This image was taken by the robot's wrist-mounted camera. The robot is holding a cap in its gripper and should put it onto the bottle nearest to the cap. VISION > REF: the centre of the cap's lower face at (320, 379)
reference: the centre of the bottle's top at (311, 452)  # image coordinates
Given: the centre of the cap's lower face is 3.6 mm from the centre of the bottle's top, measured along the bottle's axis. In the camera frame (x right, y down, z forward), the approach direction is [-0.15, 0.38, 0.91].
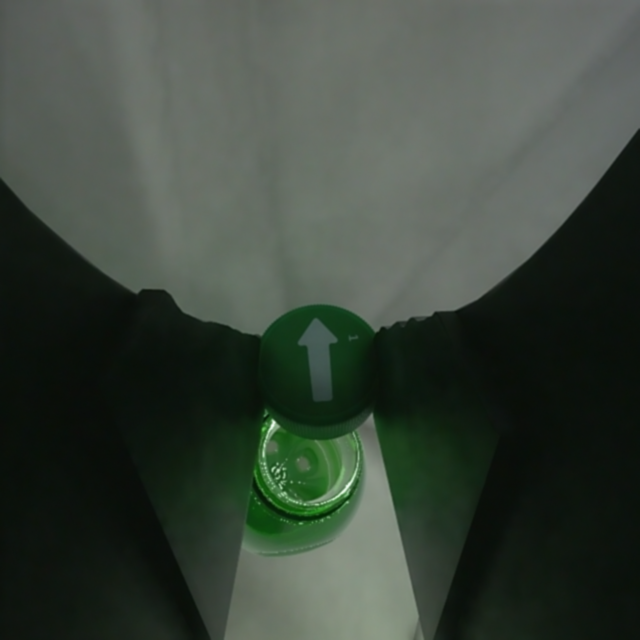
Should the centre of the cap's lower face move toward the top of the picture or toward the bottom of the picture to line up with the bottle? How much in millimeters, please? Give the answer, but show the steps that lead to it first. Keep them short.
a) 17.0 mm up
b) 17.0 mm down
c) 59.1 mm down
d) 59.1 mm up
Leading end at (320, 379), bottle at (311, 452)
Gap along the axis ≈ 3.6 mm
Pushed straight on, it lands at (317, 383)
Its miss has a component of 70.0 px toward the top of the picture
Scale that way ≈ 4.11 px/mm
Offset = 70.0 / 4.11 = 17.0 mm
Answer: b

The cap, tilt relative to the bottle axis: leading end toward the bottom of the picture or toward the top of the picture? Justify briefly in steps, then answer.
Leading end at (320, 379)
10 mm back along its center line: (319, 363)
If it were straight, that would be at (326, 368)
The difference has a component of 4.7 px toward the top of the picture
At about 4.28 px/mm, that's 4.7 / 4.28 = 1.1 mm
Its rear end leans asin(1.1 / 10) = 6° that way, so its leading end points toward the bottom of the picture
Answer: down

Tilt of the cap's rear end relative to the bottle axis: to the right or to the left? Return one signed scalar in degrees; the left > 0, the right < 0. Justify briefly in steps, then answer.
Leading end at (320, 379)
10 mm back along its center line: (319, 363)
If it were straight, that would be at (326, 368)
The difference has a component of 7.2 px to the left
At about 4.39 px/mm, that's 7.2 / 4.39 = 1.6 mm
Its rear end leans asin(1.6 / 10) = 9° that way, so its leading end points to the right
Answer: 9
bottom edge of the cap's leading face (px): (320, 440)
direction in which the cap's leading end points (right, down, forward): [0.01, 0.49, 0.87]
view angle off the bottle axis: 9°
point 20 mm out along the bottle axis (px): (325, 442)
